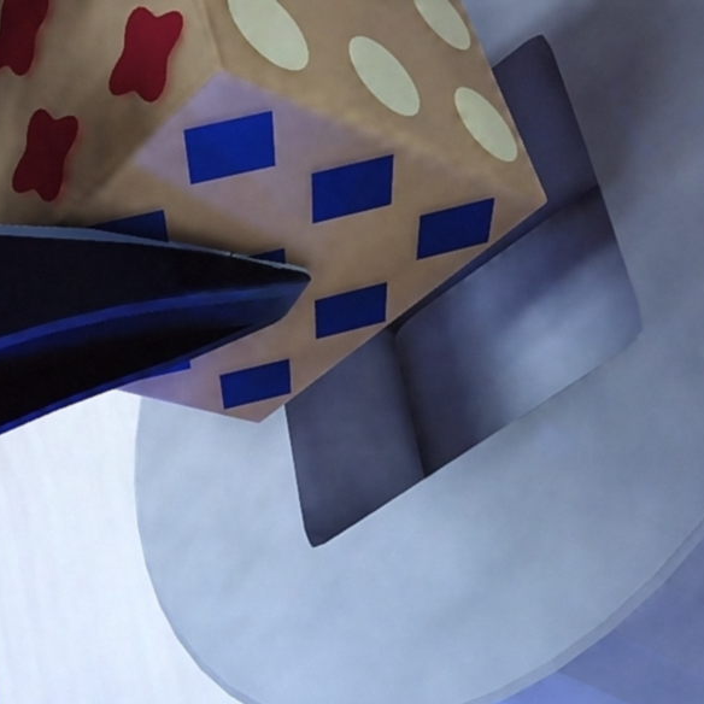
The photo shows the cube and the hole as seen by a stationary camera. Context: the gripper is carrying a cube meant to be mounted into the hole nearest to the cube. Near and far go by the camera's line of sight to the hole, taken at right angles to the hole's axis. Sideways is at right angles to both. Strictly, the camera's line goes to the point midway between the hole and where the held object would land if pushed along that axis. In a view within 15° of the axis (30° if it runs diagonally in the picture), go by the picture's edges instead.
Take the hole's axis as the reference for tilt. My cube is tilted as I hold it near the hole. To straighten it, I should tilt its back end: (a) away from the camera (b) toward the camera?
a
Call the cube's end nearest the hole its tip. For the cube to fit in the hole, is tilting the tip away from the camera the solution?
No
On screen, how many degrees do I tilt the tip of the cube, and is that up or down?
8.9°, down
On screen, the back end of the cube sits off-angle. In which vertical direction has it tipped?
Down
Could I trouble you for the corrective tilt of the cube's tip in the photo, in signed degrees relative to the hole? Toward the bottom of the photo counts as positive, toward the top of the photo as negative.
+8.9°
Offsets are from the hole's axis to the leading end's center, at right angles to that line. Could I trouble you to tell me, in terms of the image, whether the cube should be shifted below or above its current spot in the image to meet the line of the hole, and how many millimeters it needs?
Below, 7.9 mm
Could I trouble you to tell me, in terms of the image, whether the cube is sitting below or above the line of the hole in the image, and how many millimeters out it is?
Above, 7.9 mm
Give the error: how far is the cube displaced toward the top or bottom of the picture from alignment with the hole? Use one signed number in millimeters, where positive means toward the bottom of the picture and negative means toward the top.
-7.9 mm
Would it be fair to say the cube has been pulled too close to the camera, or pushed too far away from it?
pushed
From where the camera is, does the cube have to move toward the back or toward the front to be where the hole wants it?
front
